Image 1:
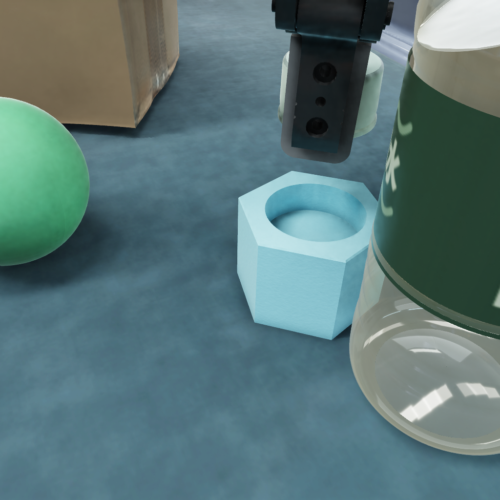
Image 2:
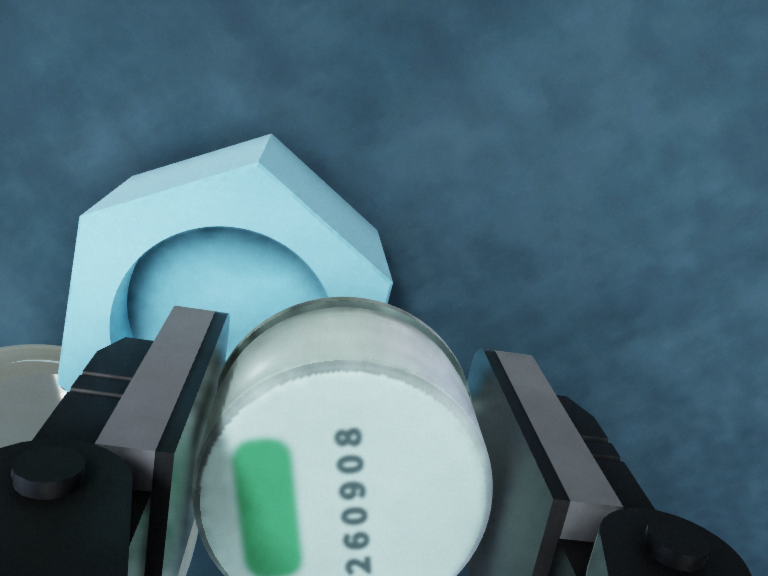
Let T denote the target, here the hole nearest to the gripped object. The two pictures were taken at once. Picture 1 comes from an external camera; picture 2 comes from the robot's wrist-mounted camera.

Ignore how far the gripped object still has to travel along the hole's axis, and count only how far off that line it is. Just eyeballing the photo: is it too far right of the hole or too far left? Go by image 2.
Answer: It's too far right.
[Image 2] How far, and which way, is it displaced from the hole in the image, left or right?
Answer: 18.3 mm right
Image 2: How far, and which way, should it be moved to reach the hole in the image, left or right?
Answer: 18.3 mm left
